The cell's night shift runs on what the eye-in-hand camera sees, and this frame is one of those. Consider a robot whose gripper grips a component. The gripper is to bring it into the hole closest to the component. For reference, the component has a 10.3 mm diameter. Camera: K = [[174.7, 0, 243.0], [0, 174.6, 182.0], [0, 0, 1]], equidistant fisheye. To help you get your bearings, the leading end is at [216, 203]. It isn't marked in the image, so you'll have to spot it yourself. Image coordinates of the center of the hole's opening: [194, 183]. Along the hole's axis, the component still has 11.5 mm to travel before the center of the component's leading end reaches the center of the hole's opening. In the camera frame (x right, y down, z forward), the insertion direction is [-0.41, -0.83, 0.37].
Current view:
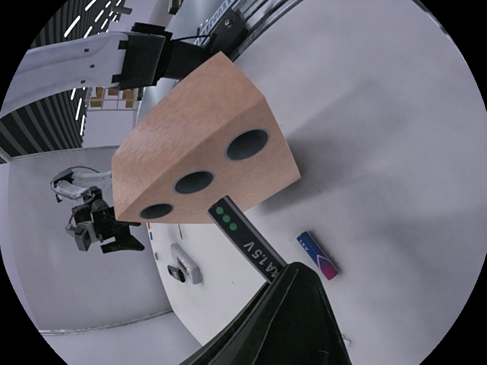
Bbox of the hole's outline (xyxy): [174, 171, 213, 193]
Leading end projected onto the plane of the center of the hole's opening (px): [206, 177]

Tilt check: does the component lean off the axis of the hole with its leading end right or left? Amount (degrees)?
Left, 17.2 degrees

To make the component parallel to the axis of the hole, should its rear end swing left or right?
Left
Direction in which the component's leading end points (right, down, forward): [-0.65, -0.75, 0.12]

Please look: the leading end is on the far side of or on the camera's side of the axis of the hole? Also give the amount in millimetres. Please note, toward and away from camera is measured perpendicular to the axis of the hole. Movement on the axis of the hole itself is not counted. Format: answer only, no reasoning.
Camera's side, 1.4 mm

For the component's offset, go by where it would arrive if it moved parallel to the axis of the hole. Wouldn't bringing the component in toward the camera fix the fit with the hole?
No
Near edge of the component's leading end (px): [216, 200]

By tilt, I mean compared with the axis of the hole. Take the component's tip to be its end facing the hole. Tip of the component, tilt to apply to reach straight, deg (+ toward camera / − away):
-10.6°

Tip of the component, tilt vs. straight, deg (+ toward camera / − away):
10.6°
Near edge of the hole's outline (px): [190, 173]
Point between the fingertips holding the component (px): [311, 292]

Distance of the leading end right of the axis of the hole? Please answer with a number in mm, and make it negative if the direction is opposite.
5.1

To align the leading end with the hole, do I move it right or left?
Left
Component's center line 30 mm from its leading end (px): [269, 264]
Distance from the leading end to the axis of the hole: 5.3 mm
